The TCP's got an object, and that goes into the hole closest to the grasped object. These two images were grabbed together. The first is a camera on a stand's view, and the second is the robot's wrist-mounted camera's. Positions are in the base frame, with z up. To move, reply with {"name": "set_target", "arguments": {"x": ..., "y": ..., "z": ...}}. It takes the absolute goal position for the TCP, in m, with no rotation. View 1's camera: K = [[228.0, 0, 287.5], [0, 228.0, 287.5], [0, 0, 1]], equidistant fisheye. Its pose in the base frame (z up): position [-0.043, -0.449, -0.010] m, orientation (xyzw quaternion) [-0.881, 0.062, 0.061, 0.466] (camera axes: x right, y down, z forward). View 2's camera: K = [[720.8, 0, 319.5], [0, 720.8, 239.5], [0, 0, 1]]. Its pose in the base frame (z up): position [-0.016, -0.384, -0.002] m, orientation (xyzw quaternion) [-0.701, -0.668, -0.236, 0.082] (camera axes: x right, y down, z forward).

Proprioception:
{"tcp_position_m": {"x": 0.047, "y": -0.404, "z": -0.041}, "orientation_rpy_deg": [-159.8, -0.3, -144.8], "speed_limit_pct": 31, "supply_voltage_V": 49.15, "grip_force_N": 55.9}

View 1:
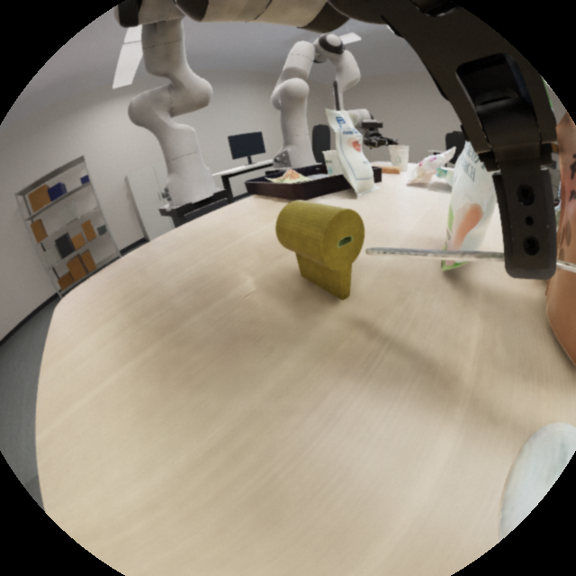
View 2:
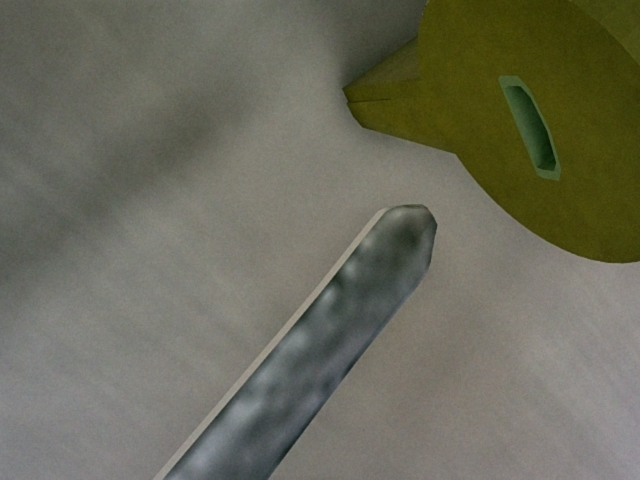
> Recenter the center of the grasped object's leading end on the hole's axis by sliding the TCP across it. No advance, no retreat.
{"name": "set_target", "arguments": {"x": 0.046, "y": -0.405, "z": -0.039}}
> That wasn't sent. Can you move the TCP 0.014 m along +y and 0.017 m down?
{"name": "set_target", "arguments": {"x": 0.047, "y": -0.390, "z": -0.058}}
